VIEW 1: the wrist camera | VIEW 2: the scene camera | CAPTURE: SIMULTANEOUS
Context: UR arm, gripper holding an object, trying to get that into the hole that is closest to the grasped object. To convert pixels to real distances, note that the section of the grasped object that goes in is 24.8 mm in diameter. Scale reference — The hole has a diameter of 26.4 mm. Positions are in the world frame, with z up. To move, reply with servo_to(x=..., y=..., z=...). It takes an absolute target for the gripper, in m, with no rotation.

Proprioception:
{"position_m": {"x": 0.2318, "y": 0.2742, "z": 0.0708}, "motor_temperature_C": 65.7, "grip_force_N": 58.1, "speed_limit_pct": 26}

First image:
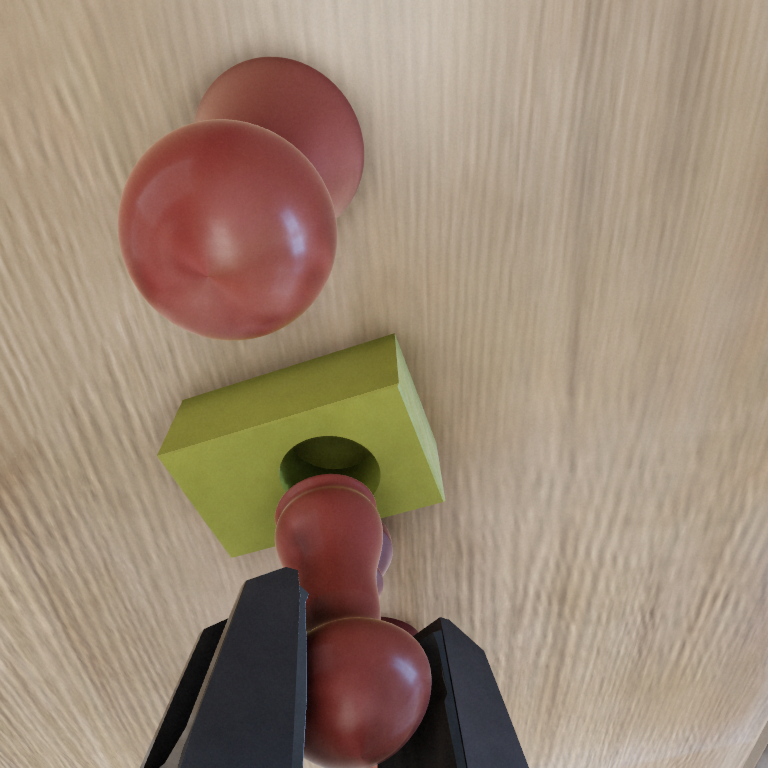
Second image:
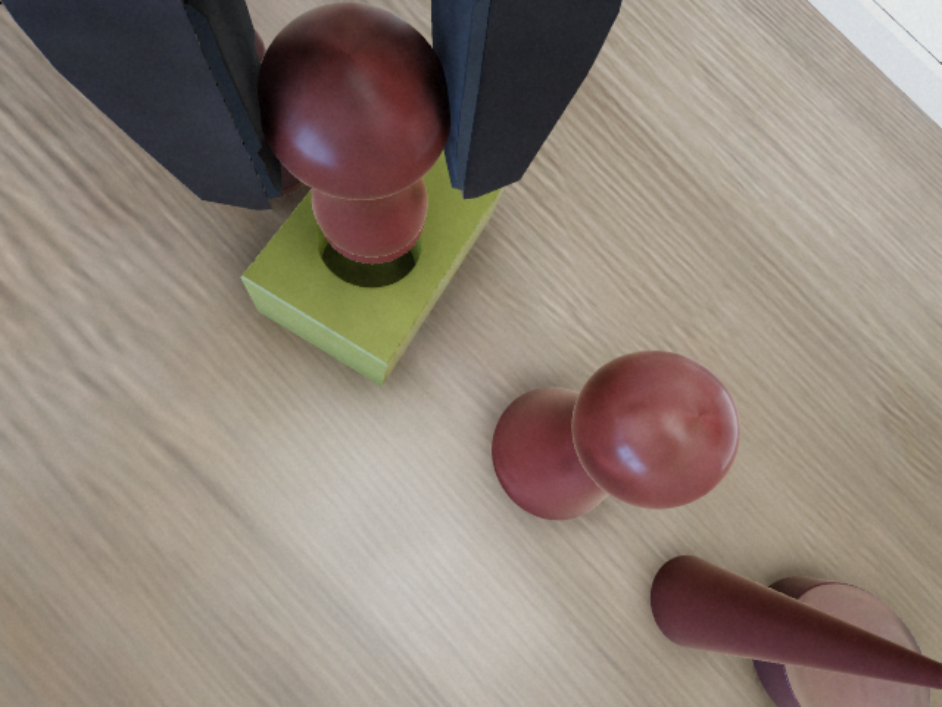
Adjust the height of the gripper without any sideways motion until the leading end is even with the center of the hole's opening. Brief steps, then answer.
Now at {"x": 0.2318, "y": 0.2742, "z": 0.0708}
Move by {"x": 0.0000, "y": 0.0000, "z": -0.0133}
x: 0.2318 + 0.0000 = 0.2318
y: 0.2742 + 0.0000 = 0.2742
z: 0.0708 - 0.0133 = 0.0575
Final answer: servo_to(x=0.2318, y=0.2742, z=0.0575)
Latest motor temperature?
65.7 C
